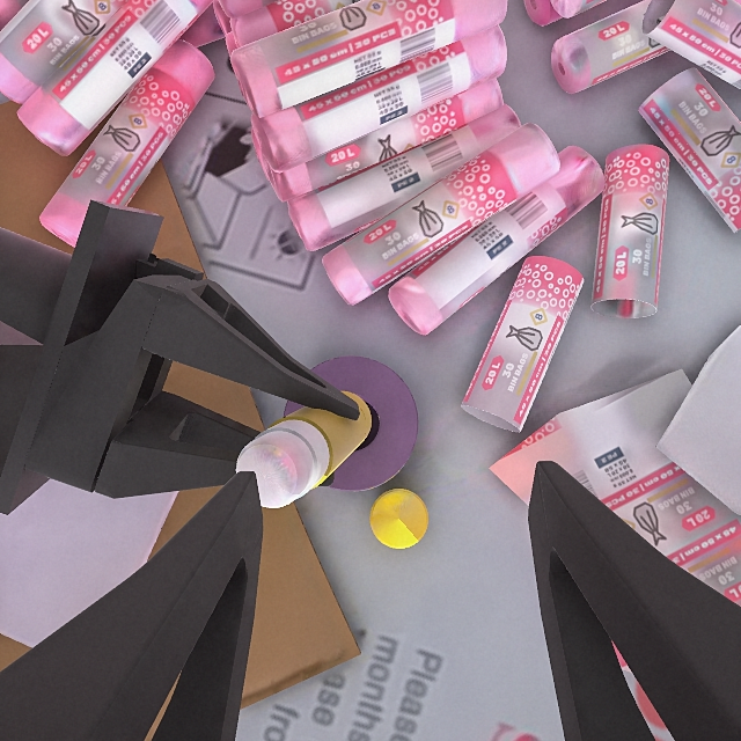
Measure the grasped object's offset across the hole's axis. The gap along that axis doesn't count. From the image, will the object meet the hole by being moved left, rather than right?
No
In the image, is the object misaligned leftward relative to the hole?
Yes
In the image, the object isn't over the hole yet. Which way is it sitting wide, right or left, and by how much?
Left, 2 mm
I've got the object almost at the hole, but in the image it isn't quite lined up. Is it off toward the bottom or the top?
bottom
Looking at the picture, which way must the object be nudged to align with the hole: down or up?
Up
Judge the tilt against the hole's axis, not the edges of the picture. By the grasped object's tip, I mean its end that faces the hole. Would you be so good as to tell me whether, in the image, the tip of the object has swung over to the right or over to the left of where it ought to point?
It has swung 9° over to the right.
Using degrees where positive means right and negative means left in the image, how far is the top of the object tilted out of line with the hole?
-9°
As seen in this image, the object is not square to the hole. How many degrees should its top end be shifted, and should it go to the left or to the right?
9 degrees, to the right
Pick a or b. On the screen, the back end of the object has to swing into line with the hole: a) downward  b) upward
b
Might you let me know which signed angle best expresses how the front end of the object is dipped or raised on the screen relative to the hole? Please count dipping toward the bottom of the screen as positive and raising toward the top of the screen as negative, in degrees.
-16°
